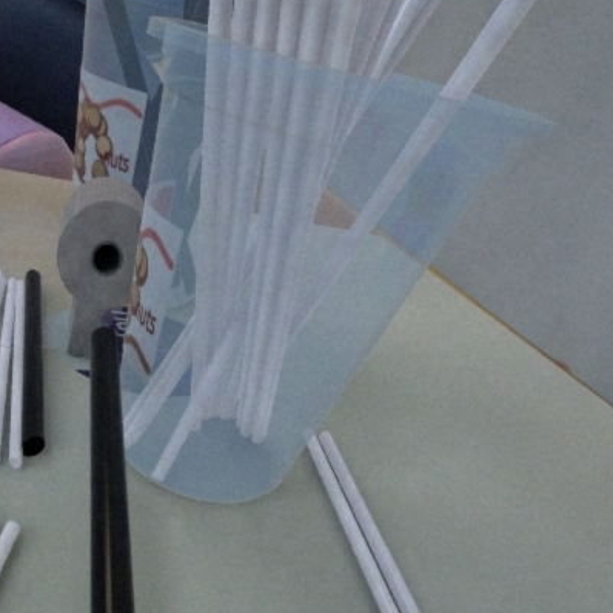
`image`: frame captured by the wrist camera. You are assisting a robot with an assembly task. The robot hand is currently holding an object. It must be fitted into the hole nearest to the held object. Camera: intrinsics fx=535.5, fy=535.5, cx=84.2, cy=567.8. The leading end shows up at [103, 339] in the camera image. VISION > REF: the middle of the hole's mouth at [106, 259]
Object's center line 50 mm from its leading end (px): [105, 410]
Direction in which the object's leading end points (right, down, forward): [0.01, -0.77, 0.64]
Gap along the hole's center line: 93.3 mm
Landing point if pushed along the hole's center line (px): [100, 259]
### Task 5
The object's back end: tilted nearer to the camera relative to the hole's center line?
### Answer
No
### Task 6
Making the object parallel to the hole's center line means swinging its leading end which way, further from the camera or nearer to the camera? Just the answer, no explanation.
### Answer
Further
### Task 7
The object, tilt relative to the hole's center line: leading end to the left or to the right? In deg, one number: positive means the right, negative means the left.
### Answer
0
